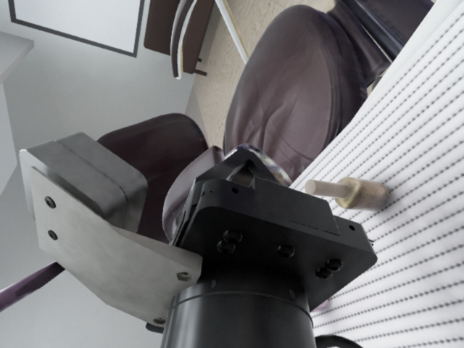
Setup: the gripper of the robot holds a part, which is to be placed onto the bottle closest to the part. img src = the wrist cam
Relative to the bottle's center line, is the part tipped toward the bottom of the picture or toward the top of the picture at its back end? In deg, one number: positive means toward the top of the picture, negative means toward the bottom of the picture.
5

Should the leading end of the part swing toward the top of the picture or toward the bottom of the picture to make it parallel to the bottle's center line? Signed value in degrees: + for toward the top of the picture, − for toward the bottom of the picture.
5

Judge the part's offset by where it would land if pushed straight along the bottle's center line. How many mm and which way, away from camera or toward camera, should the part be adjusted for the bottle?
4.8 mm toward the camera.

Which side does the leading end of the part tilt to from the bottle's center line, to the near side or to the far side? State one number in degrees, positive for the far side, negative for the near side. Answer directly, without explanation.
-5

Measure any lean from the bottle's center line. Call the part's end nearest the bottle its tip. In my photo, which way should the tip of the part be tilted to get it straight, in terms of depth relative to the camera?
Away from the camera
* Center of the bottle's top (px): (310, 186)
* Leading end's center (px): (278, 183)
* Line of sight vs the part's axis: 61 deg
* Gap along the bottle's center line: 25.7 mm
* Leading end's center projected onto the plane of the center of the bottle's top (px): (305, 186)
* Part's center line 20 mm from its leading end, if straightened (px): (254, 180)
